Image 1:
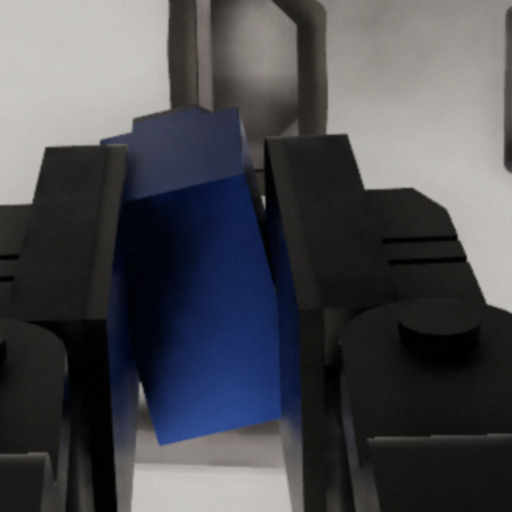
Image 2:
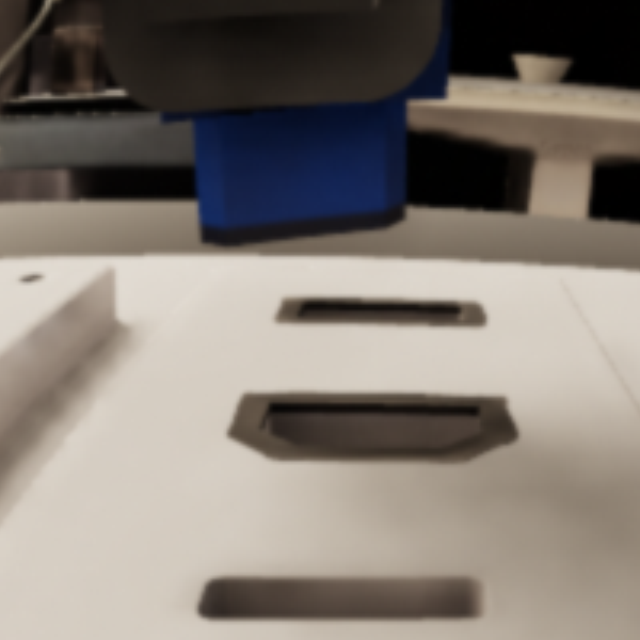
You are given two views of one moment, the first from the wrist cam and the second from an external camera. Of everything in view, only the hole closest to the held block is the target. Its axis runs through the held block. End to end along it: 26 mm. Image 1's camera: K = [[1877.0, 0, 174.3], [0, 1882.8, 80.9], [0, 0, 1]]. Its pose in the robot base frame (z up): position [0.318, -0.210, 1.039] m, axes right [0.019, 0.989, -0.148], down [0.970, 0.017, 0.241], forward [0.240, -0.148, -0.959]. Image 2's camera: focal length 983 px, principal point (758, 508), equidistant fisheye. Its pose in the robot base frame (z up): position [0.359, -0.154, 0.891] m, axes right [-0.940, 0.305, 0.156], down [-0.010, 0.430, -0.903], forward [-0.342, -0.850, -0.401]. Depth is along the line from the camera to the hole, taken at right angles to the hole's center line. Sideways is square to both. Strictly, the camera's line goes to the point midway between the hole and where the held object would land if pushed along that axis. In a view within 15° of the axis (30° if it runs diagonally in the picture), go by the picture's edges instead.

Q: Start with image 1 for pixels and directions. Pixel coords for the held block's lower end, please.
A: (197, 191)
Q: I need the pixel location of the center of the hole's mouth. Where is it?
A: (246, 82)
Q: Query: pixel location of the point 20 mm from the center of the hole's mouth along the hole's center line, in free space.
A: (221, 137)
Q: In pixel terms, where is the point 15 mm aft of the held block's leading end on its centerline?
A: (199, 256)
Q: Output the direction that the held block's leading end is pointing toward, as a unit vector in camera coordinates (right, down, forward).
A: [0.00, -0.30, 0.95]
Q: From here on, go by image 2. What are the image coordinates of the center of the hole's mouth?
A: (369, 423)
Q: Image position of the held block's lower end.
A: (301, 222)
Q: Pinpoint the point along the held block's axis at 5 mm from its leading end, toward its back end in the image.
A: (299, 161)
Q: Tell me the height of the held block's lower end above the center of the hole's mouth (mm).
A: 15.8
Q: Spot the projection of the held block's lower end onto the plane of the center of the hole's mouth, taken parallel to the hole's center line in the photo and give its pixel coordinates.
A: (299, 410)
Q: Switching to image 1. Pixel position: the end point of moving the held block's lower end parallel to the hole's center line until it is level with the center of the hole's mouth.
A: (219, 143)
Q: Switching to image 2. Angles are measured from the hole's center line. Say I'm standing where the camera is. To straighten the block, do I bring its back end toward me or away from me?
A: Away
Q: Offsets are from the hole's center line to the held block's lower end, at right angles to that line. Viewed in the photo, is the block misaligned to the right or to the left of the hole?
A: Left
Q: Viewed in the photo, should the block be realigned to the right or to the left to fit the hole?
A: Right
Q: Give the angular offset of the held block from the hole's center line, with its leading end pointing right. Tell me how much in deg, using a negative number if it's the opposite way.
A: 5
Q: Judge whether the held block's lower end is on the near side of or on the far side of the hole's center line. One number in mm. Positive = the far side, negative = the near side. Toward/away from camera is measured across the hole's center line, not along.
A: 3.3
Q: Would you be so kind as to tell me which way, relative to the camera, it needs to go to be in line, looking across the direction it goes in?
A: Toward the camera
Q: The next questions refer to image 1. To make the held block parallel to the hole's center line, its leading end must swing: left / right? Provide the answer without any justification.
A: right
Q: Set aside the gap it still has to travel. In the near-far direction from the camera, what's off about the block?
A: It's too far from the camera.
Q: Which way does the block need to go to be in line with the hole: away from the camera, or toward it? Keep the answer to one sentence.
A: It needs to go toward the camera.
